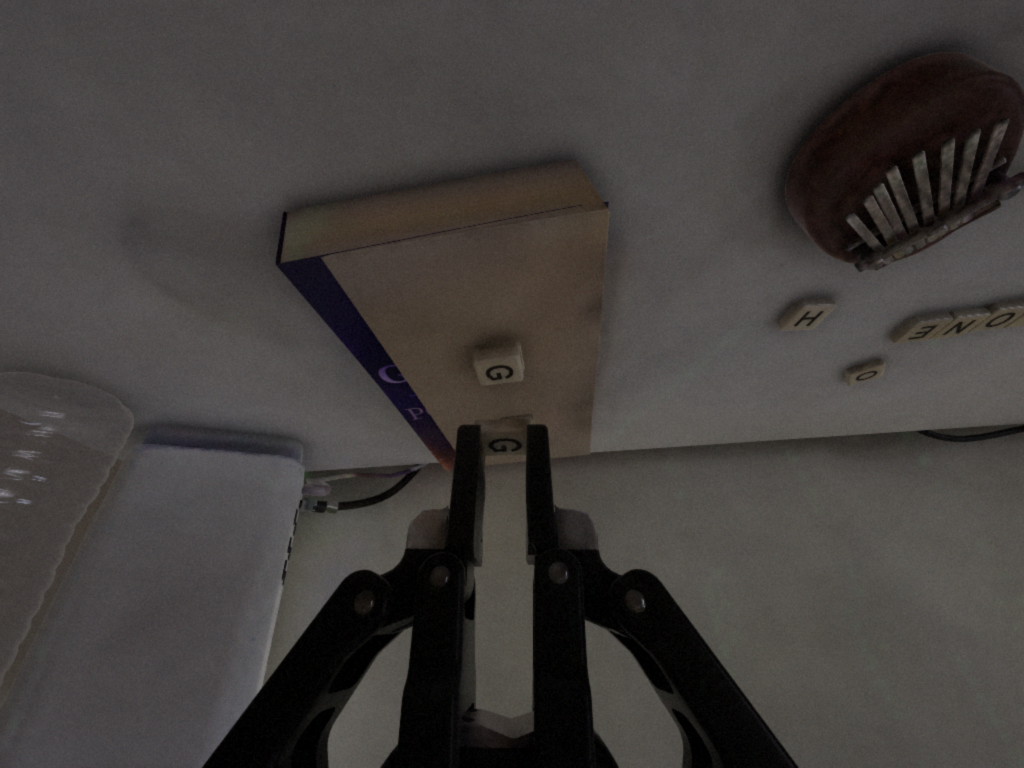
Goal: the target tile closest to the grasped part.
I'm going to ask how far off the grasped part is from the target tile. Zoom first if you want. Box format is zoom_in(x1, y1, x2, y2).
zoom_in(420, 280, 620, 480)
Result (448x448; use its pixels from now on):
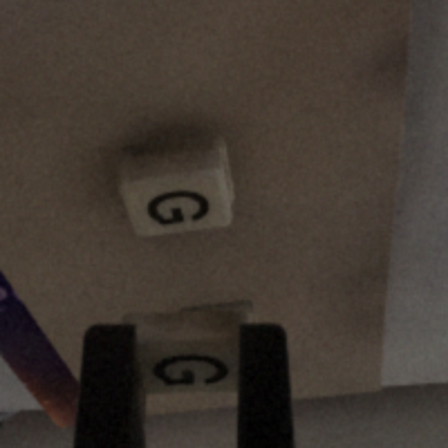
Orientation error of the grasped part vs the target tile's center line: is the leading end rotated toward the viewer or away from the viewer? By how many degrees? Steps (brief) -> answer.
Leading end at (187, 340)
10 mm back along its center line: (187, 399)
If it were straight, that would be at (191, 400)
The difference has a component of 0.8 px toward the viewer
At about 2.49 px/mm, that's 0.8 / 2.49 = 0.3 mm
Its back end leans asin(0.3 / 10) = 2° that way, so its leading end points away from the viewer
Final answer: 2 degrees away
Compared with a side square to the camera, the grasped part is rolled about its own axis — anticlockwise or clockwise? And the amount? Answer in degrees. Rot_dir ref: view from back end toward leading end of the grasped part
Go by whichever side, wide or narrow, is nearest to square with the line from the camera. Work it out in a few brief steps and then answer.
Across its leading end, its midline runs from (127, 341) to (248, 339)
Square to the camera, that would run from (126, 340) to (248, 341)
So it's rolled about 4° anticlockwise
Final answer: 4 degrees anticlockwise
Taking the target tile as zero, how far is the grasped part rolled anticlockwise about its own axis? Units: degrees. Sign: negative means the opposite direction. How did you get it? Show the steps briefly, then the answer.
Across its leading end, its midline runs from (127, 341) to (248, 339)
Matched to the target tile, that would run from (128, 344) to (248, 336)
So it's rolled about 6° clockwise
Final answer: -6
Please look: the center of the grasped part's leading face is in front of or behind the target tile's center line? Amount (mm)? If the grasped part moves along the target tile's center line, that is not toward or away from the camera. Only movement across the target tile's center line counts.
9.9 mm in front
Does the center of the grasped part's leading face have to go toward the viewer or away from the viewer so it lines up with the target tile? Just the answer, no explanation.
away
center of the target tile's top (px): (177, 206)
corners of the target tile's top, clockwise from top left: (115, 183), (221, 169), (233, 227), (136, 239)
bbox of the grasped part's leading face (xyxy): [119, 309, 249, 368]
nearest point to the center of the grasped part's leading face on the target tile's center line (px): (186, 366)
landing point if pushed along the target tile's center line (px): (177, 174)
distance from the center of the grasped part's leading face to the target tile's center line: 9.9 mm
